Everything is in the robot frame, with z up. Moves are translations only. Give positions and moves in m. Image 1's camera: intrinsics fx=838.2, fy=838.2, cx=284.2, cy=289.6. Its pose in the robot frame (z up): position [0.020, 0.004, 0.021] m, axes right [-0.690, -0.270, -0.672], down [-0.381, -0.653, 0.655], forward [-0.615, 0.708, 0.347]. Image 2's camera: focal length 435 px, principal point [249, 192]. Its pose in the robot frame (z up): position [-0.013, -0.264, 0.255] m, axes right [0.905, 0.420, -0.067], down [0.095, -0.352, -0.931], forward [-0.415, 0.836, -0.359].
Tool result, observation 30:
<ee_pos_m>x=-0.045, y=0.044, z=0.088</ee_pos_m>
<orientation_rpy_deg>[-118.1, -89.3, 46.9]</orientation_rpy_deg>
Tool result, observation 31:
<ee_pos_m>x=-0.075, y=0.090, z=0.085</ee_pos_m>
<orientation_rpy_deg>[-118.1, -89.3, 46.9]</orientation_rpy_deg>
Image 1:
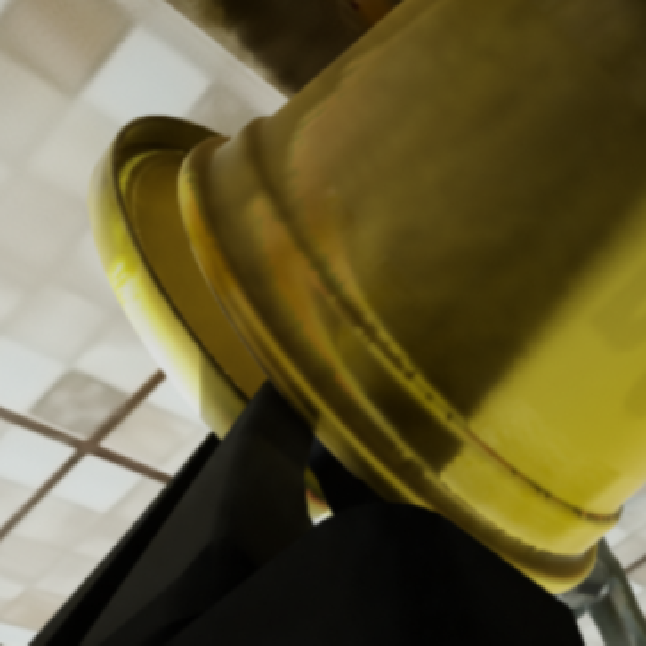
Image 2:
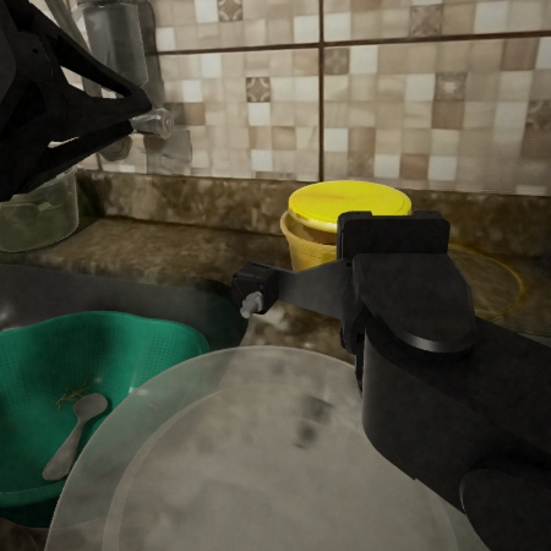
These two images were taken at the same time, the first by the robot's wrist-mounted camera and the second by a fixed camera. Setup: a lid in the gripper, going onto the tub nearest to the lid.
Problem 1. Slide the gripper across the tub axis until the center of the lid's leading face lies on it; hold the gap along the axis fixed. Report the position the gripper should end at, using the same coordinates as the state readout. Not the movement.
x=-0.080, y=0.075, z=0.085
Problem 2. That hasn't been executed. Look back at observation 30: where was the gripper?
x=-0.045, y=0.044, z=0.088
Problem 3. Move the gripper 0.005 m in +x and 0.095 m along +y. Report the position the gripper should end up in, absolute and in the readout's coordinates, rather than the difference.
x=-0.070, y=0.185, z=0.085
